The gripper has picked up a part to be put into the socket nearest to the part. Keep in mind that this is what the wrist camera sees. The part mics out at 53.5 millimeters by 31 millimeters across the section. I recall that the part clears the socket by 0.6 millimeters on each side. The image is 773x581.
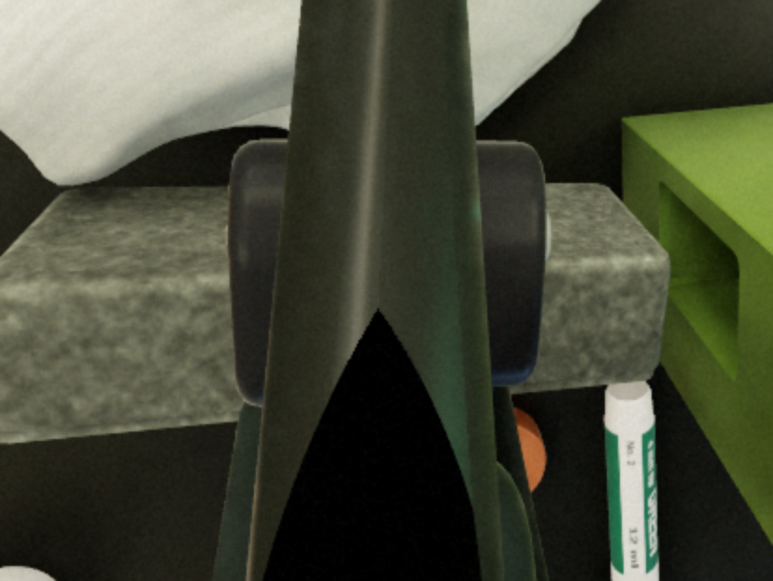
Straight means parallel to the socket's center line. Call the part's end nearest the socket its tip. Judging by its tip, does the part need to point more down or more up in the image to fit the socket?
up

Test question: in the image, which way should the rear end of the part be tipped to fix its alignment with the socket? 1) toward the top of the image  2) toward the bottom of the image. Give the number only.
2

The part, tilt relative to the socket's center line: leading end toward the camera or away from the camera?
away

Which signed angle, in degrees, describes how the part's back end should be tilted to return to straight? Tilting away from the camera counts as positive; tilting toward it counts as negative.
+5°

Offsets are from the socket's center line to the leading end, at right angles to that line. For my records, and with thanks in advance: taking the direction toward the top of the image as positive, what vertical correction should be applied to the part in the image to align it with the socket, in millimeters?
-2.4 mm

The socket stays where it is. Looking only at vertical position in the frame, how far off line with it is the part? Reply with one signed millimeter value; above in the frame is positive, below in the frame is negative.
+2.4 mm

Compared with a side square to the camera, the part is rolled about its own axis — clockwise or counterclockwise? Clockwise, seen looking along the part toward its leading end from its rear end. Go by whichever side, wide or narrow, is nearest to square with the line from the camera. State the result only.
clockwise
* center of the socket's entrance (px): (693, 271)
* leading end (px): (632, 271)
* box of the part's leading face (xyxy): [598, 183, 676, 378]
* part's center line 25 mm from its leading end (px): (535, 276)
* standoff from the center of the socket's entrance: 15.5 mm
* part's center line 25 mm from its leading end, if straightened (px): (534, 285)
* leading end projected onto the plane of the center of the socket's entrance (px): (689, 262)
